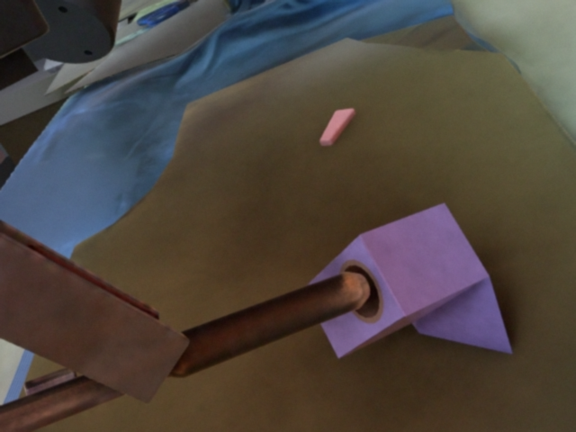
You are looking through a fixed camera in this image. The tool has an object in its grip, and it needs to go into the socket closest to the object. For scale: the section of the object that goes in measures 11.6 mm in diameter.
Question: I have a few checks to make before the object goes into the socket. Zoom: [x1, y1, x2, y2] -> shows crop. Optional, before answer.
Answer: [220, 200, 420, 400]
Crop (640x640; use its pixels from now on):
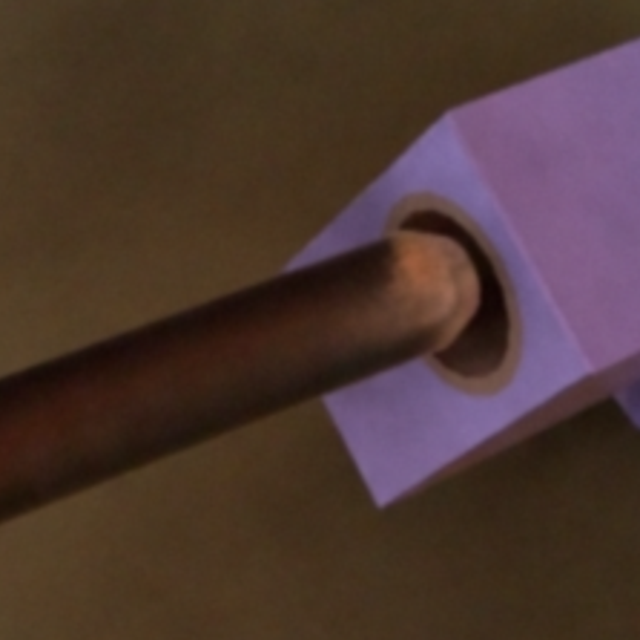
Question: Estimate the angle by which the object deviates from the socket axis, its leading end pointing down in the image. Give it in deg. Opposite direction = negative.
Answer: +2
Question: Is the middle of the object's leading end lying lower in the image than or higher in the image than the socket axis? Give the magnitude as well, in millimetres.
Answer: higher, 1.3 mm
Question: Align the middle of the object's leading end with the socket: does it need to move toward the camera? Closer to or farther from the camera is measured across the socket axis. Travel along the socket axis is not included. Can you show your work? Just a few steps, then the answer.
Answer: Leading end at [455, 276], socket at [449, 294]
Gap along the axis ≈ 3.3 mm
Pushed straight in, it lands at [481, 265]
Its miss has a component of 41.4 px toward the camera
Scale that way ≈ 5.9 px/mm
Offset = 41.4 / 5.9 = 7.0 mm
Answer: no
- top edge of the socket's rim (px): [412, 211]
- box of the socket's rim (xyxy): [392, 208, 509, 378]
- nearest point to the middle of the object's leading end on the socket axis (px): [423, 305]
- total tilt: 5°
